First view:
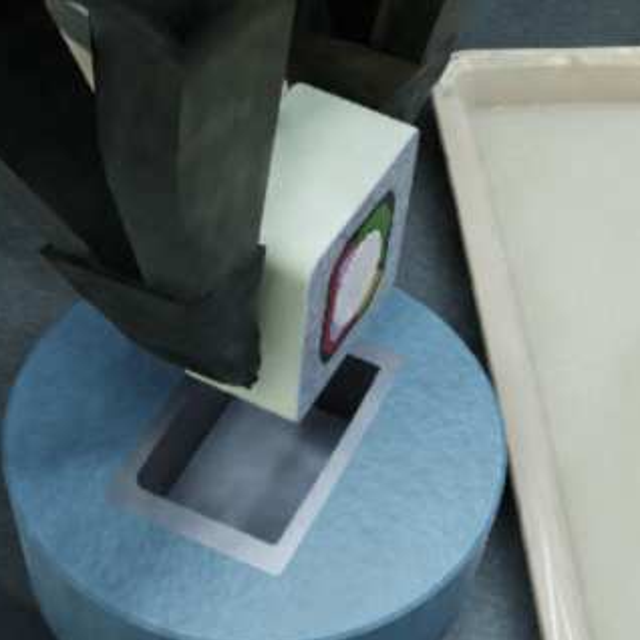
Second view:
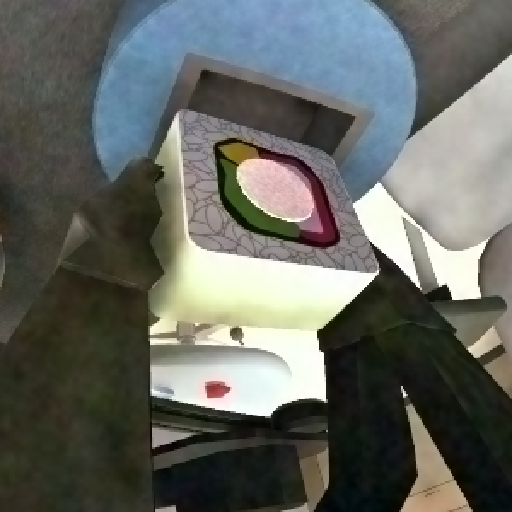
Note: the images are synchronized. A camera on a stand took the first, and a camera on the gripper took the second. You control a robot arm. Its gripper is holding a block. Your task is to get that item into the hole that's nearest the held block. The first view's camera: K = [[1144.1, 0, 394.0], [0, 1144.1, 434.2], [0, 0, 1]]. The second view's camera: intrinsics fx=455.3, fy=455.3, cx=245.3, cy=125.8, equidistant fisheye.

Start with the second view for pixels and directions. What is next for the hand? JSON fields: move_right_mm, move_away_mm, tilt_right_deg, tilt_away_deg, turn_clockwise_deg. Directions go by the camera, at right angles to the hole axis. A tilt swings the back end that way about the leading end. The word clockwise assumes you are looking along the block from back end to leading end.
{"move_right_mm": 7.5, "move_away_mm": 5.4, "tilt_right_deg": 0, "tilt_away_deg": 0, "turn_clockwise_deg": -2}

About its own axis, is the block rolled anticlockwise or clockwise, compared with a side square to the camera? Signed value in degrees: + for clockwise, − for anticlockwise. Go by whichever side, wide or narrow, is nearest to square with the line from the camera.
33.6

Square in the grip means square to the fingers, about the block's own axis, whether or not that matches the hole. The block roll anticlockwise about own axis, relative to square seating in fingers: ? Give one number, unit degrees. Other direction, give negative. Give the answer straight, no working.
4.6
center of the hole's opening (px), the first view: x=262, y=422
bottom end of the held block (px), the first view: x=291, y=330
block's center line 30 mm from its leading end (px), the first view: x=303, y=192
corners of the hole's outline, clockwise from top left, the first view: x=247, y=313, x=382, y=367, x=278, y=547, x=127, y=482
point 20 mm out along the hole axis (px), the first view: x=266, y=345
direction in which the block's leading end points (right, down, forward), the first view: [-0.13, 0.60, 0.79]
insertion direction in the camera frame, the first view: [-0.13, 0.60, 0.79]
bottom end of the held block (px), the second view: x=238, y=165
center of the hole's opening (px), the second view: x=263, y=135
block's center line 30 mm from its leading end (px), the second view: x=261, y=275
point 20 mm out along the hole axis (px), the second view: x=279, y=190
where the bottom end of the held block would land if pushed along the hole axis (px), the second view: x=230, y=126
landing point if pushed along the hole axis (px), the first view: x=286, y=385

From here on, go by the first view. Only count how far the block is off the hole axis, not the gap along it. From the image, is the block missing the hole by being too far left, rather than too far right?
No
